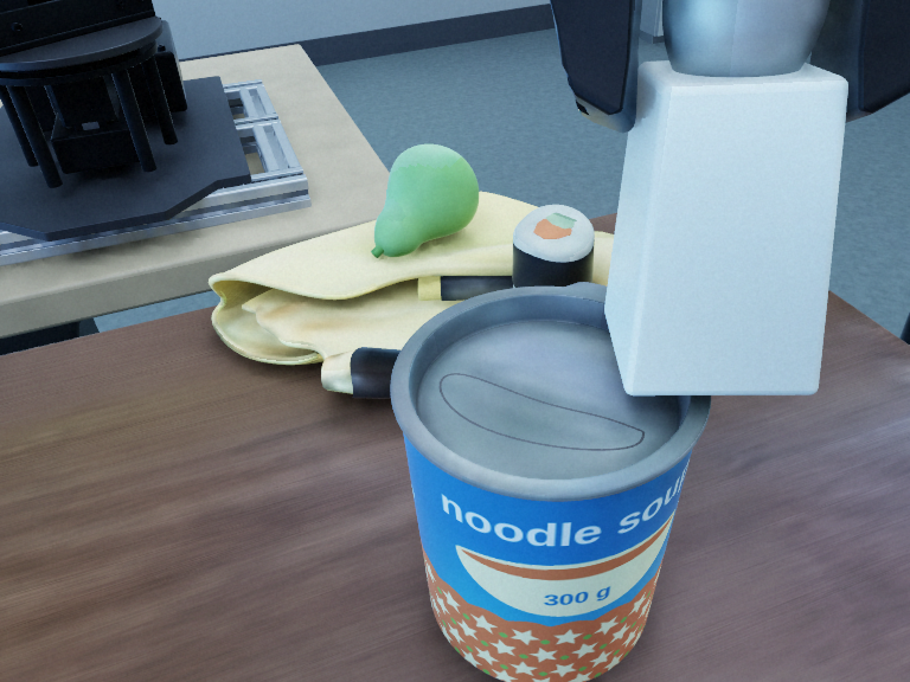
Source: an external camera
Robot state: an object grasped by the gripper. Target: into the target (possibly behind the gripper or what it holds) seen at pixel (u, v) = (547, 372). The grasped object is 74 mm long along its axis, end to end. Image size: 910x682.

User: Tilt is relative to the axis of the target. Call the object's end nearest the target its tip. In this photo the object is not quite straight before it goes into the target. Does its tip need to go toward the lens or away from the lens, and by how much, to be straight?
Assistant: Away from the lens, 10°
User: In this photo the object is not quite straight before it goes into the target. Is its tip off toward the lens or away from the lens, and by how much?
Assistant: Toward the lens, 10°
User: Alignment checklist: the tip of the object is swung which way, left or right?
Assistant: right
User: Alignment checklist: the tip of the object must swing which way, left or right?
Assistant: left
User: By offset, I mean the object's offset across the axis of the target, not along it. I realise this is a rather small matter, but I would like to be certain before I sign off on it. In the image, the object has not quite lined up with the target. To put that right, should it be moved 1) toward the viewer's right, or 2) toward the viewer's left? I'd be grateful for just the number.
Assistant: 2
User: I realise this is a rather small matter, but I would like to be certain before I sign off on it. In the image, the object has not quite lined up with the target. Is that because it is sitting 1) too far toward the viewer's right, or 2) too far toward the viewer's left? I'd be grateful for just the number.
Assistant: 1
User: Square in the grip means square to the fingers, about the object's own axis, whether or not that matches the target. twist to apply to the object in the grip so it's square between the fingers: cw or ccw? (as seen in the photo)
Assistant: cw
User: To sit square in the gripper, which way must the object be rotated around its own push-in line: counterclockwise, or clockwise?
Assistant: It must be rotated clockwise, by 9 degrees.
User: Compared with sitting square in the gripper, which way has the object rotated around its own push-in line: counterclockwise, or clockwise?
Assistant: It has rotated counterclockwise, by 9 degrees.
